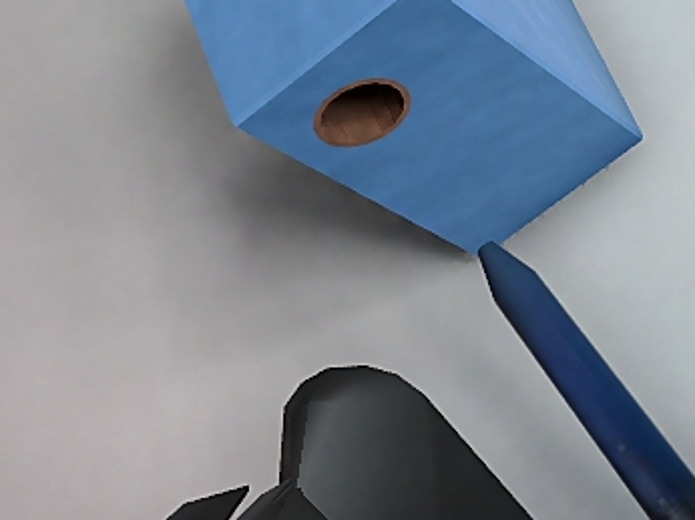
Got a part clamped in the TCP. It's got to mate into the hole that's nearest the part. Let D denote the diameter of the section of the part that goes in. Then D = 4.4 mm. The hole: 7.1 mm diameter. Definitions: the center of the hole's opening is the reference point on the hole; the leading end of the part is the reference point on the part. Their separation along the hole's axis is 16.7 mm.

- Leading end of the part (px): [485, 247]
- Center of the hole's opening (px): [362, 113]
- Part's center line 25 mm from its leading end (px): [679, 506]
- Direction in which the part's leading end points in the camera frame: [-0.59, -0.76, 0.29]
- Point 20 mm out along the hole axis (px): [446, 308]
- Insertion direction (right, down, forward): [-0.39, -0.78, 0.48]
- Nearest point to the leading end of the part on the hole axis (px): [432, 274]
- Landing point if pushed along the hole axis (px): [413, 87]
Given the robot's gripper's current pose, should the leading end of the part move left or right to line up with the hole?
Left
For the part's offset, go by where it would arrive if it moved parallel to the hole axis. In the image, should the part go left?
Yes
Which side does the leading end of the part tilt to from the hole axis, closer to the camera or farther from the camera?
Closer
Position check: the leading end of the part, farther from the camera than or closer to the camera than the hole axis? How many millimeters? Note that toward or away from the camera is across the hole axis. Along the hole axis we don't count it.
Closer, 0.4 mm
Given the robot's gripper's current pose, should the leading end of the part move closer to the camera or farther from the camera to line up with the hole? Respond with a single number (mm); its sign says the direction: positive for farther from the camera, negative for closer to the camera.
0.4
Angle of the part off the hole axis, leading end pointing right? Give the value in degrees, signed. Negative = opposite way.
-12
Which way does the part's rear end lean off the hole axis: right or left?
Right
